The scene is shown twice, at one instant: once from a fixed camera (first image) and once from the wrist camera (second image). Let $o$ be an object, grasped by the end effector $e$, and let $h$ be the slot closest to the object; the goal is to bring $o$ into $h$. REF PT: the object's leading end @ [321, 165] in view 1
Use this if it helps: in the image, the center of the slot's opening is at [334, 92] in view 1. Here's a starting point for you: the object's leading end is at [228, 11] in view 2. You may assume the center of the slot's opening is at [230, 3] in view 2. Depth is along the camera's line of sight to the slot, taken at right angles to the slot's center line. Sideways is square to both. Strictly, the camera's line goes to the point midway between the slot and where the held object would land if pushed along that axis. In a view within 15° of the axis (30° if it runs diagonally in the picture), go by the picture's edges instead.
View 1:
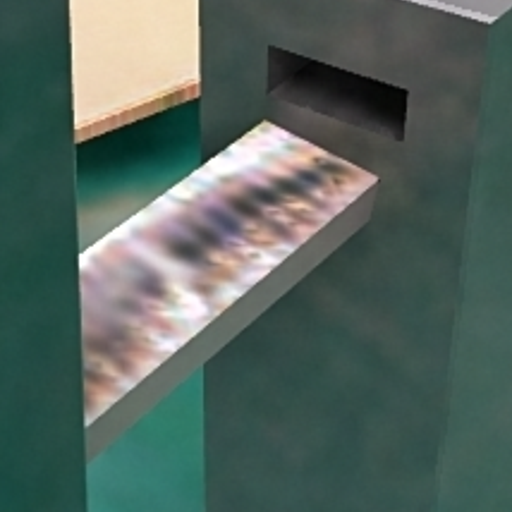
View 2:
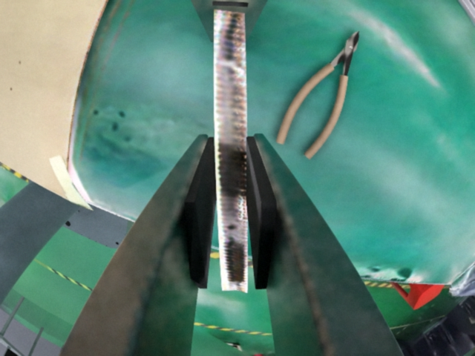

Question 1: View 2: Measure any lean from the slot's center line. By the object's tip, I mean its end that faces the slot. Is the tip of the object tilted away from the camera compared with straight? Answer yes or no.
yes

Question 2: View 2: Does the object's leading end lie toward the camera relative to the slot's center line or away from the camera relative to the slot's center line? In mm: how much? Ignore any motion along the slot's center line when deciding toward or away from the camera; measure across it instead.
Away, 8 mm

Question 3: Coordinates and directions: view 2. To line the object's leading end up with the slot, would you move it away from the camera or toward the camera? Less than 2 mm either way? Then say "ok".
Toward

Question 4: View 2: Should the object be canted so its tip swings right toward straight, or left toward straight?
Right

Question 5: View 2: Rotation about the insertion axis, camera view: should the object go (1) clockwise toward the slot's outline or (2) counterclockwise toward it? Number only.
2

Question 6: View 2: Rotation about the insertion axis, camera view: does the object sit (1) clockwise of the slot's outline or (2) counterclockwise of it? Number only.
1

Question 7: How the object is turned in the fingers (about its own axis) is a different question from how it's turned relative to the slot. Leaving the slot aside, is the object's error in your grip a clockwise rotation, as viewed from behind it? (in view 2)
Yes

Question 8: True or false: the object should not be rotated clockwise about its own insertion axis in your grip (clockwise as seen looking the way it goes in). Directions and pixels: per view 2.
True
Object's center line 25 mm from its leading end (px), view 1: [152, 295]
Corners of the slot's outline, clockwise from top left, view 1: [267, 44], [408, 90], [403, 143], [266, 94]
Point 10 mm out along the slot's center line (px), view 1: [261, 148]
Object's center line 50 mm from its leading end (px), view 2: [229, 130]
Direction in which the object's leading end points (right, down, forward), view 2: [0.00, -0.94, -0.34]
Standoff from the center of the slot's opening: 1 mm
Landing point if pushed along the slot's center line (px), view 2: [229, 9]
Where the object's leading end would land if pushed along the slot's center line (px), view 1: [327, 160]
